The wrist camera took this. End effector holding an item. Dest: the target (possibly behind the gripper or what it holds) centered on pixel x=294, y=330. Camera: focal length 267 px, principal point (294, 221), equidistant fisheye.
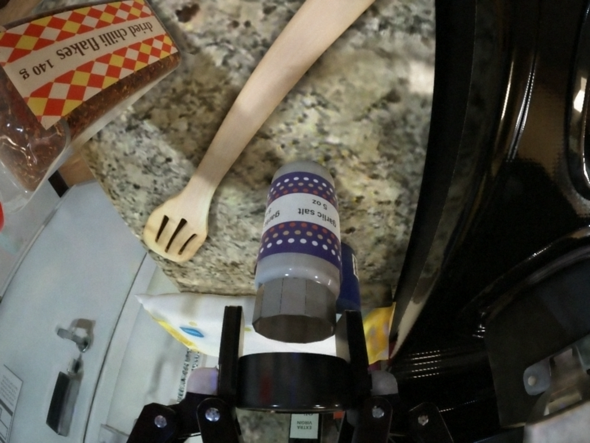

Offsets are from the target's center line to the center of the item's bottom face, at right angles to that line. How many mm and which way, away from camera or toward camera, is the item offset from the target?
7 mm toward the camera.
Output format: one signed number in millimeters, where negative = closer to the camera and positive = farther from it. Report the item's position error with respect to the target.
-7
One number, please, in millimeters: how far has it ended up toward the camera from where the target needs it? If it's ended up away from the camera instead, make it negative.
+7 mm
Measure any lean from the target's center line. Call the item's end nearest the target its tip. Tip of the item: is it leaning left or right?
Left.
